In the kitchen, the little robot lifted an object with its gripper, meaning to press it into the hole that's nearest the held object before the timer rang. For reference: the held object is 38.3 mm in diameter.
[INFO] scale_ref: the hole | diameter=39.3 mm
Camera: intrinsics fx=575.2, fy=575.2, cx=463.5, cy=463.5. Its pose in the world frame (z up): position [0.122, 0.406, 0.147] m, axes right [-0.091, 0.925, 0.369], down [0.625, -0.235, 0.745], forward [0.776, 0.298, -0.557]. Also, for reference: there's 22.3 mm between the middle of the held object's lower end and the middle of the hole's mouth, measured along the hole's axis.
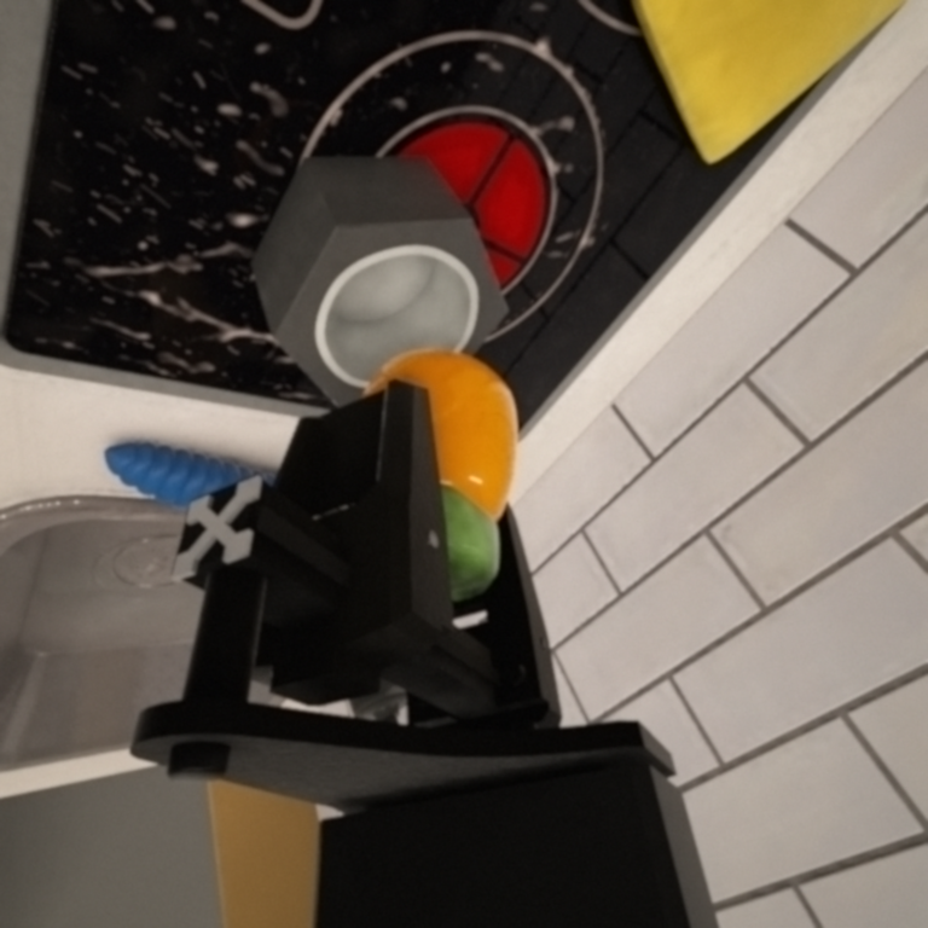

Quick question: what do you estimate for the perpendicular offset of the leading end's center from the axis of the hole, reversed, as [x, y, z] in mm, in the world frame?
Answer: [-2.7, -3.4, 0.0]

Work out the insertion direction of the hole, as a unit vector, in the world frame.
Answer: [0.00, 0.00, -1.00]

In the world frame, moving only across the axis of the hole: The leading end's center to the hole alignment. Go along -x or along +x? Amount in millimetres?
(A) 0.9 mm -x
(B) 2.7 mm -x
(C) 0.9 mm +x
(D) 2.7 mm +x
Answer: B

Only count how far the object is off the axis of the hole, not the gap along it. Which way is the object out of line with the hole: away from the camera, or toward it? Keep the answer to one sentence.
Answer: It is out of line away from the camera.

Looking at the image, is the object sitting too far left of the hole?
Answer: No

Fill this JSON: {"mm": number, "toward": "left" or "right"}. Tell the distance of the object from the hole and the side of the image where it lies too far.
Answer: {"mm": 2.2, "toward": "right"}
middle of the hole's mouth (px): (400, 324)
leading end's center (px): (442, 388)
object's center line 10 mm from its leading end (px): (436, 422)
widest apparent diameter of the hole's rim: 154 px
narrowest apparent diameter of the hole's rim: 121 px
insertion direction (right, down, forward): [-0.37, -0.74, 0.56]
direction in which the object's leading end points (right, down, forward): [0.11, -0.85, 0.52]
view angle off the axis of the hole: 41 degrees
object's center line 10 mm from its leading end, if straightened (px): (457, 417)
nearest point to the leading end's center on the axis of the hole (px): (429, 383)
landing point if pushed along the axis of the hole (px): (412, 331)
